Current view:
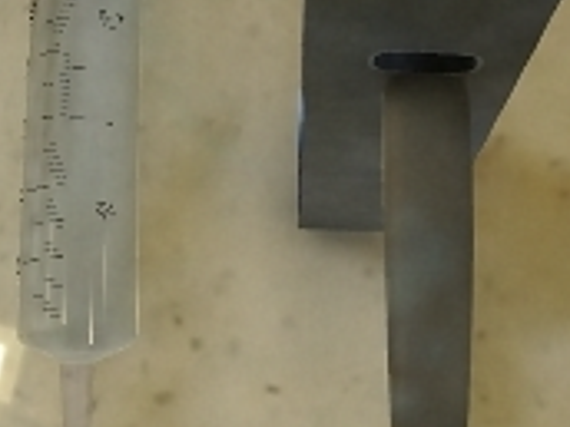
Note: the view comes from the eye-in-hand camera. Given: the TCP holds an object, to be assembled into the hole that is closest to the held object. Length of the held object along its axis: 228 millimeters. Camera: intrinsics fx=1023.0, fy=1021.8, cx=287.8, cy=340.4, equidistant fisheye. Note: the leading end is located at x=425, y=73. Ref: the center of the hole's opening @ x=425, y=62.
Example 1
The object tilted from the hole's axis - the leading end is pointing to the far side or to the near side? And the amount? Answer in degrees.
near side, 9.4°

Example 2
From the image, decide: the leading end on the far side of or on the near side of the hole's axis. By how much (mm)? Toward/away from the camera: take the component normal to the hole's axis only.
far side, 4.0 mm

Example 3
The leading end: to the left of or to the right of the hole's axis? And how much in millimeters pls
left, 0.1 mm

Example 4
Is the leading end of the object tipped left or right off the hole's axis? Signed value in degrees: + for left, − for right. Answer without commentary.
-0.3

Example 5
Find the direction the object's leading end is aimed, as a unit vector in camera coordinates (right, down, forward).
[0.00, -1.00, -0.01]

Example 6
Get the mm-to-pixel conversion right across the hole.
6.2

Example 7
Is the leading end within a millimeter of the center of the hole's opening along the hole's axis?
yes

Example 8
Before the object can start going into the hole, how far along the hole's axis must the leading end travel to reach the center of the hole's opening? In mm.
0.2 mm

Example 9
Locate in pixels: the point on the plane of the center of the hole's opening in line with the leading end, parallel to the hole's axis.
x=425, y=72

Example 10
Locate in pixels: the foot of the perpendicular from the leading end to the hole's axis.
x=425, y=63
